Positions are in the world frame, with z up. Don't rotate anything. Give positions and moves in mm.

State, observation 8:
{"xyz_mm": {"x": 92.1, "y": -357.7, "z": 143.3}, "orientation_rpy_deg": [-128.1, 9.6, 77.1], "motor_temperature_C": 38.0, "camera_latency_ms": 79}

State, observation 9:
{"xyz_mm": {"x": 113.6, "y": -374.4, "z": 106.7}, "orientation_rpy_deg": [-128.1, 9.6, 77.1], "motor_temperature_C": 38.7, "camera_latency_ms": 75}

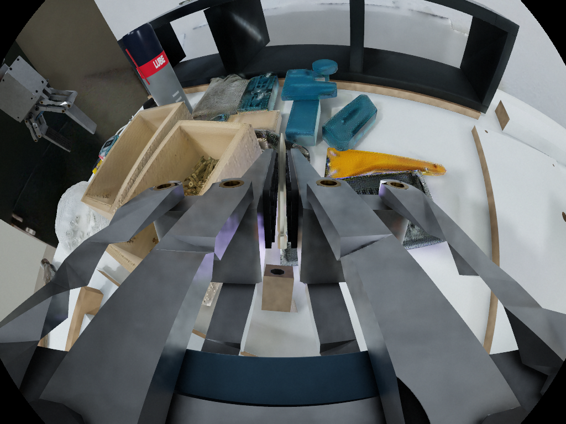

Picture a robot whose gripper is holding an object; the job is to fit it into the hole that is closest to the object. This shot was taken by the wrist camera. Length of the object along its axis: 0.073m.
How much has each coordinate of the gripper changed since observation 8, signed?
{"x": 21.5, "y": -16.7, "z": -36.6}

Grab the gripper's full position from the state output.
{"x": 113.6, "y": -374.4, "z": 106.7}

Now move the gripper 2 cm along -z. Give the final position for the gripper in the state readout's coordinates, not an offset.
{"x": 113.6, "y": -374.4, "z": 86.7}
